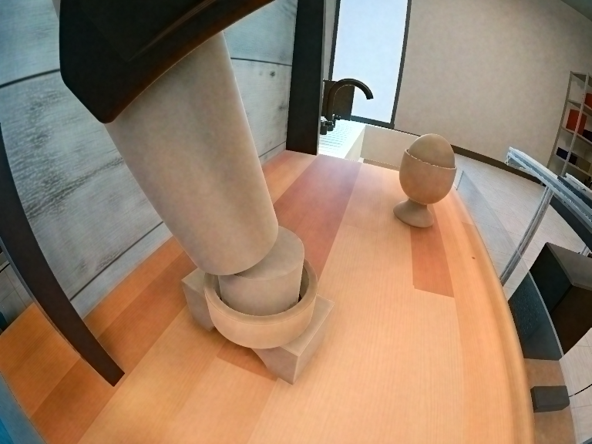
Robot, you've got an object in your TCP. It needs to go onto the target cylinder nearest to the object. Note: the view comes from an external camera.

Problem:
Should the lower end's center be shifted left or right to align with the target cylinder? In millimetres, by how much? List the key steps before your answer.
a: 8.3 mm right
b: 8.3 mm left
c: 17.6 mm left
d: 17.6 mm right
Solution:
Lower end at (232, 235), target cylinder at (259, 246)
Gap along the axis ≈ 5.3 mm
Pushed straight on, it lands at (233, 248)
Its miss has a component of 26.3 px left
Scale that way ≈ 3.15 px/mm
Offset = 26.3 / 3.15 = 8.3 mm
=> a

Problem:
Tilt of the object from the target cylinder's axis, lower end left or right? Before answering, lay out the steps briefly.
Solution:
Lower end at (232, 235)
30 mm back along its center line: (192, 151)
If it were straight, that would be at (228, 136)
The difference has a component of 33.4 px left
At about 4.09 px/mm, that's 33.4 / 4.09 = 8.2 mm
Its upper end leans asin(8.2 / 30) = 16° that way, so its lower end points right
=> Right

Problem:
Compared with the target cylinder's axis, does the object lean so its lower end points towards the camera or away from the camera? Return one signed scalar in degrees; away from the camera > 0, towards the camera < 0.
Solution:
12

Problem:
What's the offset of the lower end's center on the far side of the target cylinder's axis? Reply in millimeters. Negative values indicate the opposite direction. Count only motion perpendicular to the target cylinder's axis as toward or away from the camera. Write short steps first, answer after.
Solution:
Lower end at (232, 235), target cylinder at (259, 246)
Gap along the axis ≈ 5.3 mm
Pushed straight on, it lands at (233, 248)
Its miss has a component of 1.0 px towards the camera
Scale that way ≈ 1.98 px/mm
Offset = 1.0 / 1.98 = 0.5 mm
=> -0.5
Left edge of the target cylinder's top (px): (214, 248)
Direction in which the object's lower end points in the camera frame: [0.15, 0.67, 0.73]
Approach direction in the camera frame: [-0.08, 0.84, 0.54]
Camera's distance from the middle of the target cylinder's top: 8.3 cm
